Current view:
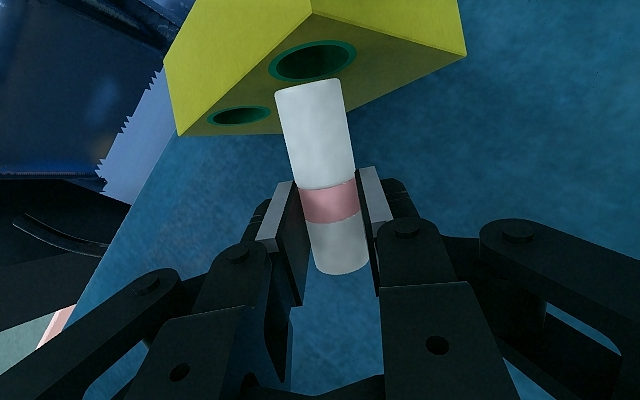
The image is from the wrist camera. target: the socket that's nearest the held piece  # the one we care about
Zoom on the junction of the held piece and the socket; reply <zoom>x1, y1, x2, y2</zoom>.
<zoom>50, 0, 430, 380</zoom>
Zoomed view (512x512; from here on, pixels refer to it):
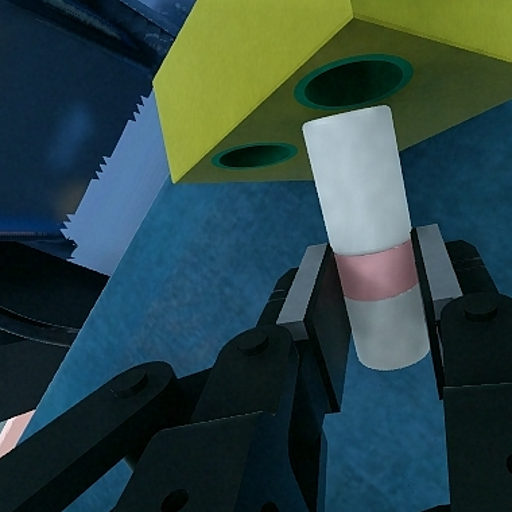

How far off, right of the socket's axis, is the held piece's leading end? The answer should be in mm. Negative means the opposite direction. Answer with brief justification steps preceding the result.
Leading end at (345, 114), socket at (353, 85)
Gap along the axis ≈ 5.7 mm
Pushed straight in, it lands at (340, 88)
Its miss has a component of 13.7 px left
Scale that way ≈ 4.54 px/mm
Offset = 13.7 / 4.54 = 3.0 mm
Answer: -3.0

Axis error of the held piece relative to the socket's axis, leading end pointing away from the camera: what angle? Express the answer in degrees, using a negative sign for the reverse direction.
-17

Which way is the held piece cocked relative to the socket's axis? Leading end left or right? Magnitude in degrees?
left, 1 degree

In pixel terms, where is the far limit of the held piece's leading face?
(346, 115)

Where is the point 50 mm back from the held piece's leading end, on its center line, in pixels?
(387, 316)

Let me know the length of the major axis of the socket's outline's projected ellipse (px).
101 px

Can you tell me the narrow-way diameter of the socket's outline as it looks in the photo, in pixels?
41 px

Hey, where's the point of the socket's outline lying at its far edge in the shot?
(356, 104)

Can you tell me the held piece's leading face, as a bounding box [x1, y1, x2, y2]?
[301, 104, 389, 123]

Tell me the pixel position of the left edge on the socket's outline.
(305, 96)

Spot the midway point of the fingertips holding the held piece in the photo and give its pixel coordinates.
(380, 282)

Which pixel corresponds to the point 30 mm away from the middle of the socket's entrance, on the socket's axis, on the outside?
(379, 219)

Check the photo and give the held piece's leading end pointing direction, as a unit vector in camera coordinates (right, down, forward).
[-0.20, -0.93, -0.31]
